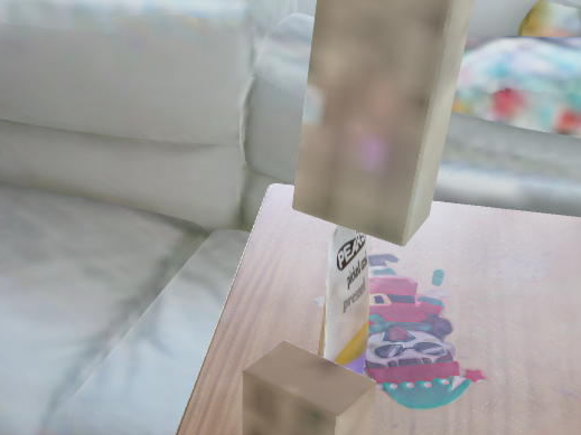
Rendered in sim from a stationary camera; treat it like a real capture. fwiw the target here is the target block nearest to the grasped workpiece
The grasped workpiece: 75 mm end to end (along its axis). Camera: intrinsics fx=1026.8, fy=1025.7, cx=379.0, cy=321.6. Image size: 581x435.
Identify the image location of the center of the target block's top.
[309, 375]
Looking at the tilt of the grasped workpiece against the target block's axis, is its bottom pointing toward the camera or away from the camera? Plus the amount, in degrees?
1° away
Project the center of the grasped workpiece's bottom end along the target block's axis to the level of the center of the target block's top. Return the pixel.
[350, 343]
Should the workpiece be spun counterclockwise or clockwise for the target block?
Clockwise
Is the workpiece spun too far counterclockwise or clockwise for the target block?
Counterclockwise
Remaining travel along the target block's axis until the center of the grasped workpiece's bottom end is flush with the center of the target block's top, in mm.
32.6 mm
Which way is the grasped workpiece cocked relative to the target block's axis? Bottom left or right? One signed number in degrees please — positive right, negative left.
-4
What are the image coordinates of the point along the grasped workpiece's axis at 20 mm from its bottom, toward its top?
[375, 124]
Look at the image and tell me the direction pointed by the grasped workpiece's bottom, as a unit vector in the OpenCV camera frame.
[-0.15, 0.81, 0.57]
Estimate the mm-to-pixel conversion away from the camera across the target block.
2.9
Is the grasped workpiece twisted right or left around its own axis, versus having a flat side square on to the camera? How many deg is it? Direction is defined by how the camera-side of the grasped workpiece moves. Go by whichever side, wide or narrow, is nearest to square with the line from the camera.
19° left
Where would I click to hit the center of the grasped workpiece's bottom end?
[361, 213]
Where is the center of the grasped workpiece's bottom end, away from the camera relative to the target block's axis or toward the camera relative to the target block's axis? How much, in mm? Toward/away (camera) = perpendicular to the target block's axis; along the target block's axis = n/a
12.7 mm away
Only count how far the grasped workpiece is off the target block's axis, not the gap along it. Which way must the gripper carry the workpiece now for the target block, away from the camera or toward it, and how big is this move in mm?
Toward the camera, 12.7 mm.
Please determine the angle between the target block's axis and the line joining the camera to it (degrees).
53
